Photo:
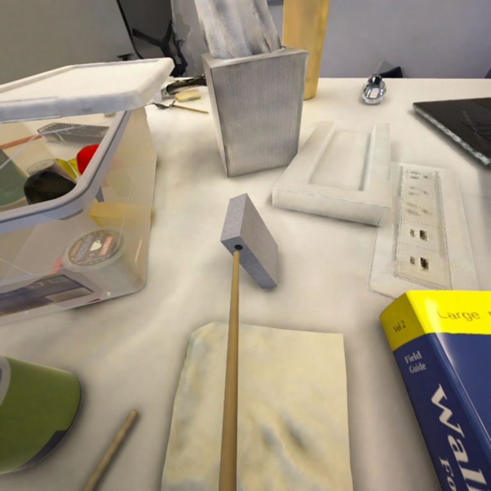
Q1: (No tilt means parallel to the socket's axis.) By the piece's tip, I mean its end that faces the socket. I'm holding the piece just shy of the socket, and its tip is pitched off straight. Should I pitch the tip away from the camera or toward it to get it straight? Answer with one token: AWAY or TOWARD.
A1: TOWARD
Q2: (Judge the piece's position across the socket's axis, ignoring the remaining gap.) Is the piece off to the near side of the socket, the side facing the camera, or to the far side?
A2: near
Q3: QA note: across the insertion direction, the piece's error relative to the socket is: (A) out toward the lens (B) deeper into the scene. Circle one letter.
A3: A
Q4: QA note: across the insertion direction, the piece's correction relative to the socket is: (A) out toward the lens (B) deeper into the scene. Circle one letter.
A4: B
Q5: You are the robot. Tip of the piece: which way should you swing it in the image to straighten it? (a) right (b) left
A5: a
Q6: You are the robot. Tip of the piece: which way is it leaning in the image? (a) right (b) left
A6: b
